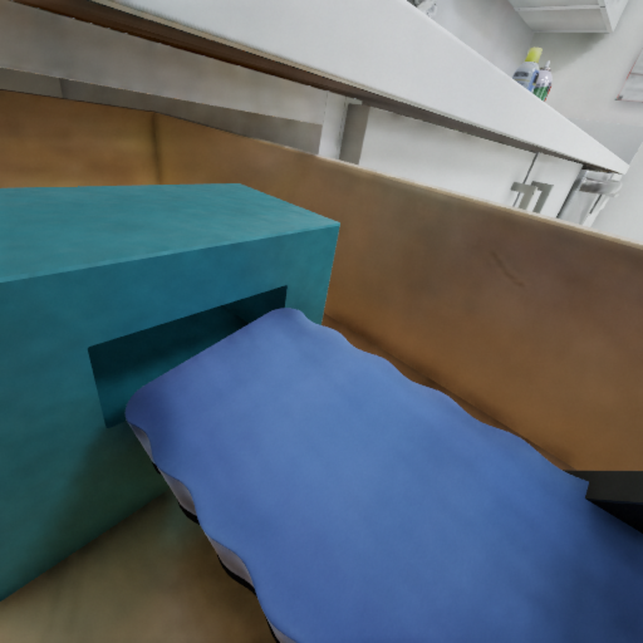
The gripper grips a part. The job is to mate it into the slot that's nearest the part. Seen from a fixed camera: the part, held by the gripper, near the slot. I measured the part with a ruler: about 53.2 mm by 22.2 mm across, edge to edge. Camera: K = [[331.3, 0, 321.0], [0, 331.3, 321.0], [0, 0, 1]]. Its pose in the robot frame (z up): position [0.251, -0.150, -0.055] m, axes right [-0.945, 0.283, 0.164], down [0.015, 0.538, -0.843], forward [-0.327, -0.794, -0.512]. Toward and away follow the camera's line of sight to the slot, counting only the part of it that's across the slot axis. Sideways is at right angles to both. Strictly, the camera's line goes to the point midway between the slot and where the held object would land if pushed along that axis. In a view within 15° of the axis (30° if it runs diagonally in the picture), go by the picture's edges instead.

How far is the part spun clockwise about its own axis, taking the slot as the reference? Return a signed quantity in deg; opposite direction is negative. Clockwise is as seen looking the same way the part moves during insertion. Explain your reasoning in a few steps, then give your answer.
Across its leading end, its midline runs from (142, 421) to (278, 333)
Matched to the slot, that would run from (137, 409) to (278, 344)
So it's rolled about 11° anticlockwise
So: -11
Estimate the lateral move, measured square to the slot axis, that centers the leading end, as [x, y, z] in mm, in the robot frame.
[1.6, 1.0, 8.5]
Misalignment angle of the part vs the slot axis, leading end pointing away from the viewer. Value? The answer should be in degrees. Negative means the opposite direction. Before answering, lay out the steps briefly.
Leading end at (219, 371)
50 mm back along its center line: (356, 492)
If it were straight, that would be at (356, 495)
The difference has a component of 1.1 px toward the viewer
At about 0.86 px/mm, that's 1.1 / 0.86 = 1.3 mm
Its tail end leans asin(1.3 / 50) = 1° that way, so its leading end points away from the viewer
So: 1
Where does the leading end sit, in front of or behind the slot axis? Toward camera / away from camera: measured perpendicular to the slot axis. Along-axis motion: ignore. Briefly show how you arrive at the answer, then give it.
Leading end at (219, 371), slot at (209, 347)
Gap along the axis ≈ 1.8 mm
Pushed straight in, it lands at (215, 368)
Its miss has a component of 19.0 px away from the viewer
Scale that way ≈ 2.36 px/mm
Offset = 19.0 / 2.36 = 8.1 mm
So: behind
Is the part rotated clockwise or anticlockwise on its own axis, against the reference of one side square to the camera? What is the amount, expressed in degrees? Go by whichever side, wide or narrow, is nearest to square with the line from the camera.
clockwise, 21 deg
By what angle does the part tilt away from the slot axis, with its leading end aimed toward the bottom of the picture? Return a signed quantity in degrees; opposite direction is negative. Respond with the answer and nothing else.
1
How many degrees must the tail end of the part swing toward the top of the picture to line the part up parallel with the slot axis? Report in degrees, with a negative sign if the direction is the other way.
-1
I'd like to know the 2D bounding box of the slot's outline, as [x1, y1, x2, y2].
[84, 284, 287, 429]
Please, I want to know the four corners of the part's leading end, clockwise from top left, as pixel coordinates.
(125, 392), (275, 306), (280, 357), (156, 445)
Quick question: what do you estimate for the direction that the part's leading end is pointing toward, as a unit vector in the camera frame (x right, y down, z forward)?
[-0.74, -0.43, 0.52]
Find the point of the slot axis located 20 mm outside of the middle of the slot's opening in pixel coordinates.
(256, 387)
